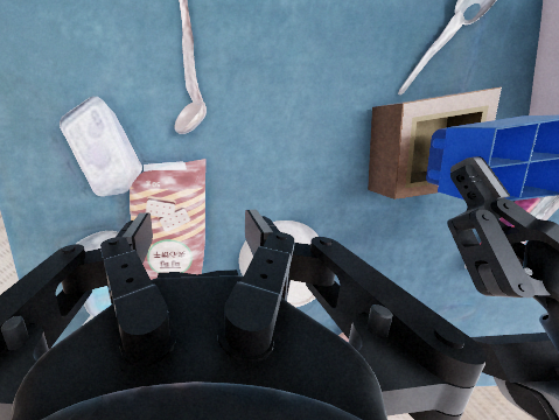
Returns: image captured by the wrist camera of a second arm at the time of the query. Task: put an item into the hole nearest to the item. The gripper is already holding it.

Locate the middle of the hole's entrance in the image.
[444, 148]

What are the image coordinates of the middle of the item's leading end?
[458, 153]

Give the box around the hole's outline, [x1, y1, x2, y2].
[410, 111, 482, 183]

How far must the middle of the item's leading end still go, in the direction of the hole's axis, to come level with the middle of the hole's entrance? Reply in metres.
0.0129 m

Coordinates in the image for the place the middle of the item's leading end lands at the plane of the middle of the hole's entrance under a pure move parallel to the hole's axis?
[445, 152]

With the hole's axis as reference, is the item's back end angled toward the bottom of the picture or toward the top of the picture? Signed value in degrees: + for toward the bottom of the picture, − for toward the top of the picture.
+1

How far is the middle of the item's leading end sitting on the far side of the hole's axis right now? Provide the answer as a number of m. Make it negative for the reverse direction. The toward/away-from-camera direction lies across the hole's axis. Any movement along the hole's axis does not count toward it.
+0.0018

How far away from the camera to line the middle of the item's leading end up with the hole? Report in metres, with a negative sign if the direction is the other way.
-0.0018

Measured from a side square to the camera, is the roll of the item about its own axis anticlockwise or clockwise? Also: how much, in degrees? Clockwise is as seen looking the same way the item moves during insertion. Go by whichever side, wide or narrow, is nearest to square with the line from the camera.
16° anticlockwise

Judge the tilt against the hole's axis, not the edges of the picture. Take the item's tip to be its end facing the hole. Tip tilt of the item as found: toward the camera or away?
As found, the tip is tilted 4° away from the camera.

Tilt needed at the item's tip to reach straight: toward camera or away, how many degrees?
Toward, 4°
